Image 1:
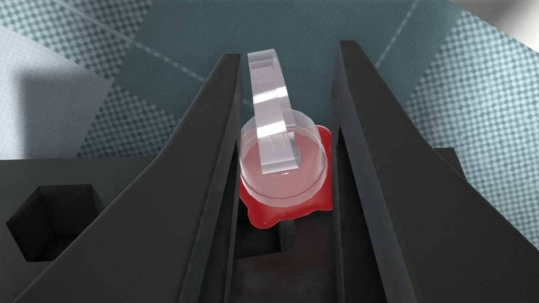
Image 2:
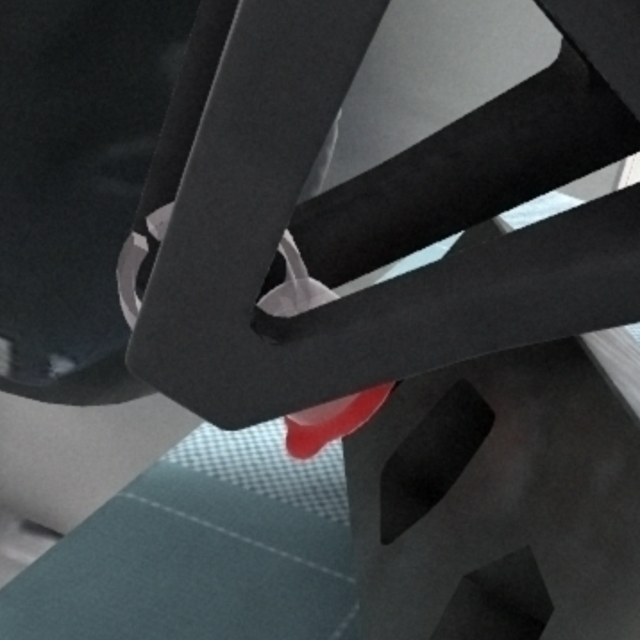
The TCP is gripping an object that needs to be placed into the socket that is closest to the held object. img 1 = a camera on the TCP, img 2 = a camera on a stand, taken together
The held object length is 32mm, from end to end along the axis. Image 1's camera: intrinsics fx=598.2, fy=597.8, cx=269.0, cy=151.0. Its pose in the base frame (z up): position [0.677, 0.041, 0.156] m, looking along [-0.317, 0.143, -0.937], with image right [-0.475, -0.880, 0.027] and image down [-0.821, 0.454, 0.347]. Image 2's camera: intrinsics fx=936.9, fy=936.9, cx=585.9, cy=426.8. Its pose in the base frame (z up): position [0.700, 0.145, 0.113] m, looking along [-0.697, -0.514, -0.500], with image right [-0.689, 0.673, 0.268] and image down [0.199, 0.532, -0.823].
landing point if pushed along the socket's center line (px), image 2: (424, 428)
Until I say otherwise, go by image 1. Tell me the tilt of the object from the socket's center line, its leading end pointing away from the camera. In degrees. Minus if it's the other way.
+9.9
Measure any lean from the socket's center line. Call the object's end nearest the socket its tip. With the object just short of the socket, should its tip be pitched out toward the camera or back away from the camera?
Out toward the camera
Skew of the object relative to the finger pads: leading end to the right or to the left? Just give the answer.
right
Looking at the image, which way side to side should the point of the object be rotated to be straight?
Left
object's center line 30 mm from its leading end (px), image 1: (265, 81)
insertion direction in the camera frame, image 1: [-0.10, 0.65, 0.76]
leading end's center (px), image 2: (351, 380)
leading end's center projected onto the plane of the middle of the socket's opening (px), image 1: (280, 212)
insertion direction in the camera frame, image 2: [0.70, 0.52, 0.50]
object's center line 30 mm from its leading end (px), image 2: (156, 241)
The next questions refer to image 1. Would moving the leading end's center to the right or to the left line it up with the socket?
left
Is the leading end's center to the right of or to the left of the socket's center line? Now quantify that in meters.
right, 0.0077 m
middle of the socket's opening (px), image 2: (430, 457)
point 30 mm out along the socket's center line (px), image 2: (228, 326)
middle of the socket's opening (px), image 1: (243, 213)
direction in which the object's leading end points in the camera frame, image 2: [0.53, 0.47, 0.71]
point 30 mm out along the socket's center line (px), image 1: (254, 114)
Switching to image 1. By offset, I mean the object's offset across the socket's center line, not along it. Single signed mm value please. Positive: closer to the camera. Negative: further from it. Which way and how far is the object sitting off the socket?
-1.6
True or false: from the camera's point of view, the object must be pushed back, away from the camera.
False
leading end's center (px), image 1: (287, 176)
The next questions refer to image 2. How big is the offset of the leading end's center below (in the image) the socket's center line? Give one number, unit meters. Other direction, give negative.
-0.0027
